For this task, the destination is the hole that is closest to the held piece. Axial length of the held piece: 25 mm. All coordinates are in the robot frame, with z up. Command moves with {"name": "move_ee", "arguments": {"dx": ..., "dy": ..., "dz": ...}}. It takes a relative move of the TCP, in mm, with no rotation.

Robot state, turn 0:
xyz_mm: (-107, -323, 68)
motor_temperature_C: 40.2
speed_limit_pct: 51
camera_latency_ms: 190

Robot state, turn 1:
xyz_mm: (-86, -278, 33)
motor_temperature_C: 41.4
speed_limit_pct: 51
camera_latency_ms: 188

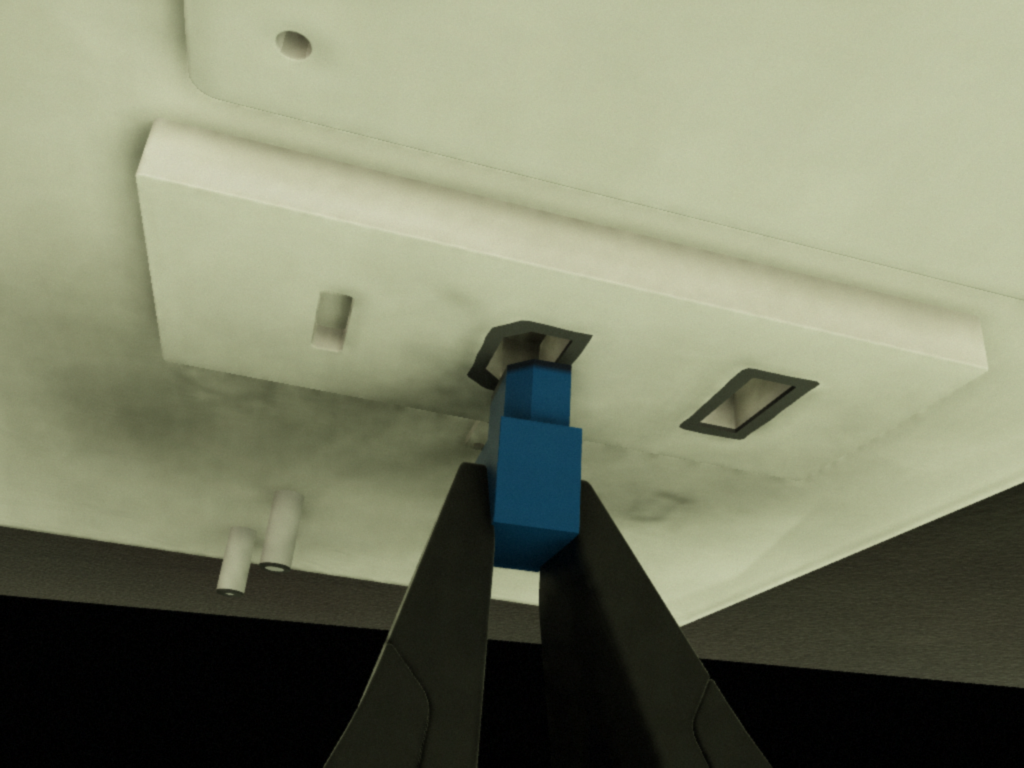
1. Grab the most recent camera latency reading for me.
188 ms
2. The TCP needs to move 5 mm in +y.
{"name": "move_ee", "arguments": {"dx": 0, "dy": 5, "dz": 0}}
